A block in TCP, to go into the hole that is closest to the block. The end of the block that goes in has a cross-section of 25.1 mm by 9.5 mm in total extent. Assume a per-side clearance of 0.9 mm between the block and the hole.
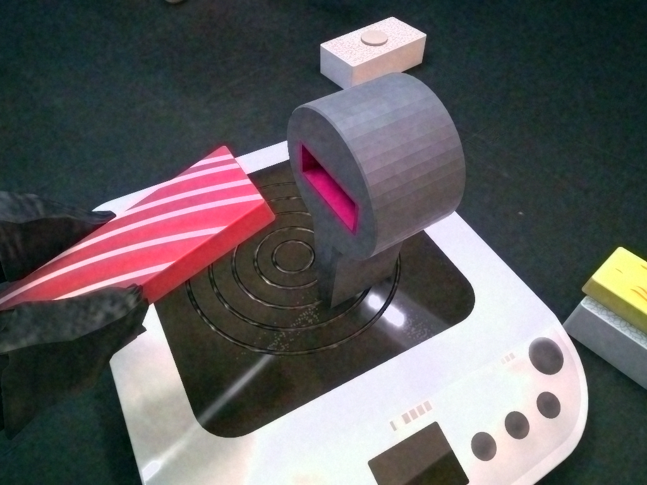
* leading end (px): [251, 180]
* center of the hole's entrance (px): [326, 187]
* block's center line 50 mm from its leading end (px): [96, 285]
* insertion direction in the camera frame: [0.85, -0.41, 0.34]
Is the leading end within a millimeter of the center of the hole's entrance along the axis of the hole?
no
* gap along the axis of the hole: 17.5 mm
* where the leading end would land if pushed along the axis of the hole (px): [305, 158]
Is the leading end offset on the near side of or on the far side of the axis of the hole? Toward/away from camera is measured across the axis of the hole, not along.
far side
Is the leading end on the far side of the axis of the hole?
yes
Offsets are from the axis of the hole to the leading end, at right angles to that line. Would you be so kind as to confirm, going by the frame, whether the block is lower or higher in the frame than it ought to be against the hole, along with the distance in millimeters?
Higher, 9.9 mm
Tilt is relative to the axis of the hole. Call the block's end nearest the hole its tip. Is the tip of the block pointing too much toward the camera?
Yes
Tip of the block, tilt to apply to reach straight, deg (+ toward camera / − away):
-12°
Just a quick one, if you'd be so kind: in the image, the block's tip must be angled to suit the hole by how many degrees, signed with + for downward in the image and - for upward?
+11°
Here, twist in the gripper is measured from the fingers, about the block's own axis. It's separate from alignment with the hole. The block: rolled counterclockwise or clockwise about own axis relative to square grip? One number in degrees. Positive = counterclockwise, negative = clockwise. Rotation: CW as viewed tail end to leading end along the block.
-3
